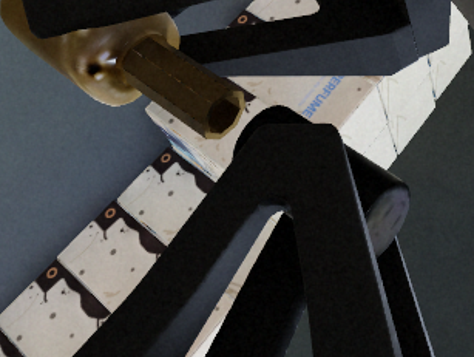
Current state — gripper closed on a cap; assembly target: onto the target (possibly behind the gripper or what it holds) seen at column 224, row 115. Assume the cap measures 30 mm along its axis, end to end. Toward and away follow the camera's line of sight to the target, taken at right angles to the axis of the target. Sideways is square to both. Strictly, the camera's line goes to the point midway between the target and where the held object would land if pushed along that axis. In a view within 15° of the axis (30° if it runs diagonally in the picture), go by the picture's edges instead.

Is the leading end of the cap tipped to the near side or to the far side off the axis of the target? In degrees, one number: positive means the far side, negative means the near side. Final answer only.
3
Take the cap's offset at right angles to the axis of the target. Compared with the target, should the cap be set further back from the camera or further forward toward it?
Further back
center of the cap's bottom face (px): (261, 141)
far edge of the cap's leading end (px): (280, 153)
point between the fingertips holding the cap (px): (320, 152)
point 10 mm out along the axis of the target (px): (259, 139)
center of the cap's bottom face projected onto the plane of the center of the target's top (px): (208, 104)
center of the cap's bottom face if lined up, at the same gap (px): (276, 151)
